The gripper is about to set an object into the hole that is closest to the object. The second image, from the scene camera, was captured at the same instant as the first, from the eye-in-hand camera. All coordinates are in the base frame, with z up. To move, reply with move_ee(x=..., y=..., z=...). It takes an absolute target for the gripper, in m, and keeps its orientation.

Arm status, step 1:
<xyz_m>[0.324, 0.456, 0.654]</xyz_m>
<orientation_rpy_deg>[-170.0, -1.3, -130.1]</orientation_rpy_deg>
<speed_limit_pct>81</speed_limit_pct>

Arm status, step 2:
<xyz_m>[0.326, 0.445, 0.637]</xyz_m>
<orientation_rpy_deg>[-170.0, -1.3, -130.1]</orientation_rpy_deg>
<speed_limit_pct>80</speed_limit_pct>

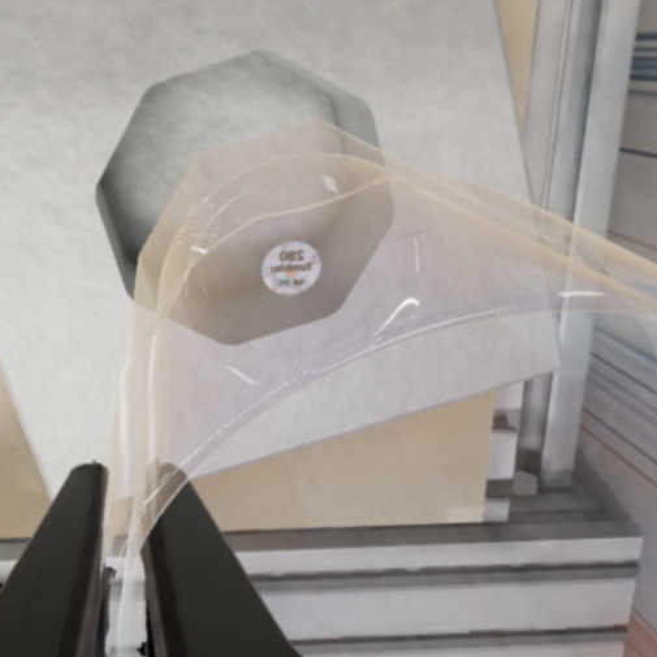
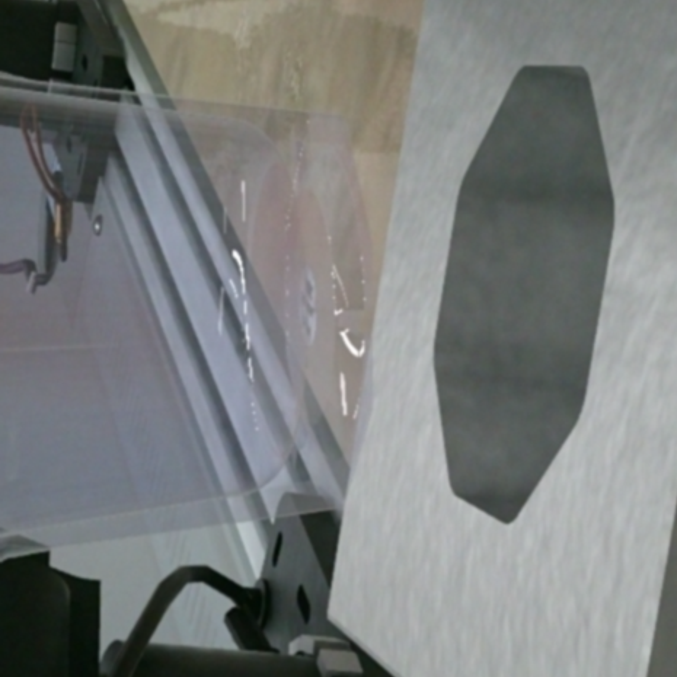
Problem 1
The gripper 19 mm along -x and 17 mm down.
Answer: move_ee(x=0.307, y=0.445, z=0.620)
